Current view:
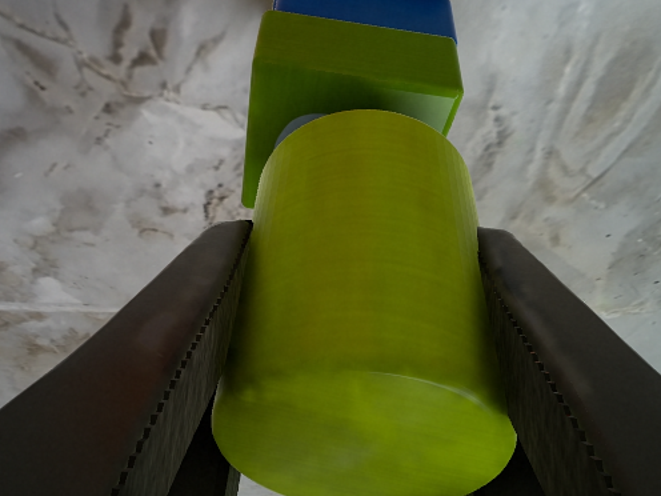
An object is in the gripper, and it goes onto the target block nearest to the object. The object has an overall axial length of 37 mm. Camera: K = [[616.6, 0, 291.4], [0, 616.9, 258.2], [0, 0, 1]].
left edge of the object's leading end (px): (259, 195)
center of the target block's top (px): (340, 158)
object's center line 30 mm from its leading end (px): (360, 384)
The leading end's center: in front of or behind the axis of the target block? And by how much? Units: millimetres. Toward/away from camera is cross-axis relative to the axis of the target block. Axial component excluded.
in front, 1.7 mm
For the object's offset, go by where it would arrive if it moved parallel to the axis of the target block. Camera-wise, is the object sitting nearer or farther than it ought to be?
nearer
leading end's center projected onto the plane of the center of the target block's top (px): (363, 149)
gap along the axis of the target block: 9.8 mm
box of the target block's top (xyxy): [241, 60, 466, 234]
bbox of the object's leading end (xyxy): [259, 105, 471, 269]
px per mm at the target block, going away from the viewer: 5.1
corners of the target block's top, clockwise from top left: (251, 60), (466, 90), (410, 234), (241, 212)
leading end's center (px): (363, 197)
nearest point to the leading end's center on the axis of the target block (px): (339, 205)
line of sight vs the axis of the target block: 41°
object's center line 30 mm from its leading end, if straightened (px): (362, 398)
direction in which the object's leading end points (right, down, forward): [0.09, -0.71, 0.70]
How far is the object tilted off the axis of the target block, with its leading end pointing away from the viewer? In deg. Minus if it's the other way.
5
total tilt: 5°
